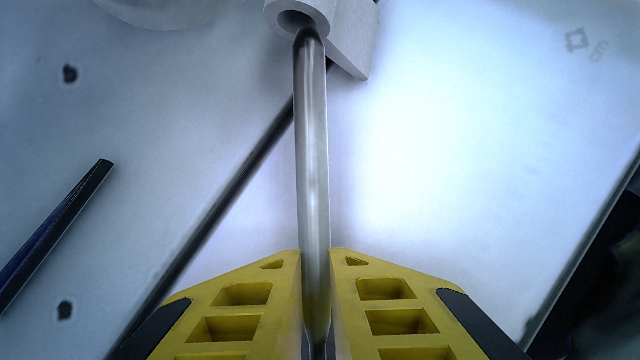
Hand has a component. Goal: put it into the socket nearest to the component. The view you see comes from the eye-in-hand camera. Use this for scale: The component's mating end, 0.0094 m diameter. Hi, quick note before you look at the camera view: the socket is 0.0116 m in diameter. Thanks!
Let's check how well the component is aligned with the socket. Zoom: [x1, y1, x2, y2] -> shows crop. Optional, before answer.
[220, 0, 410, 190]
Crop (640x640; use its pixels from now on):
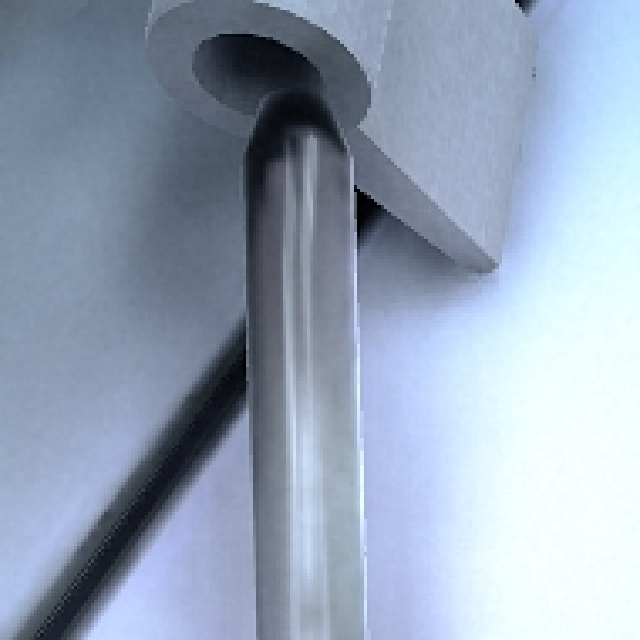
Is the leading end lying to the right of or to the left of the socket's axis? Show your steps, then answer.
Leading end at [294, 103], socket at [258, 79]
Gap along the axis ≈ 1.5 mm
Pushed straight in, it lands at [298, 87]
Its miss has a component of 40.3 px right
Scale that way ≈ 11.89 px/mm
Offset = 40.3 / 11.89 = 3.4 mm
=> right
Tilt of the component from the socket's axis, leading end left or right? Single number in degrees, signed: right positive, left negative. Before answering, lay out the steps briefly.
Leading end at [294, 103]
30 mm back along its center line: [306, 456]
If it were straight, that would be at [226, 439]
The difference has a component of 84.6 px right
At about 12.02 px/mm, that's 84.6 / 12.02 = 7.0 mm
Its tail end leans asin(7.0 / 30) = 13° that way, so its leading end points left
=> -13
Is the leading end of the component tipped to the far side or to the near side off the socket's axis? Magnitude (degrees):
near side, 7 degrees
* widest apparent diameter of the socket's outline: 141 px
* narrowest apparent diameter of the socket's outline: 80 px
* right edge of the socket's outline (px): [325, 97]
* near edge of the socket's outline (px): [266, 36]
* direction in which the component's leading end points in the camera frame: [-0.03, -1.00, -0.02]
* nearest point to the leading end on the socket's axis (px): [255, 95]
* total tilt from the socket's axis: 15 degrees
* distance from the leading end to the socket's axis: 3.4 mm
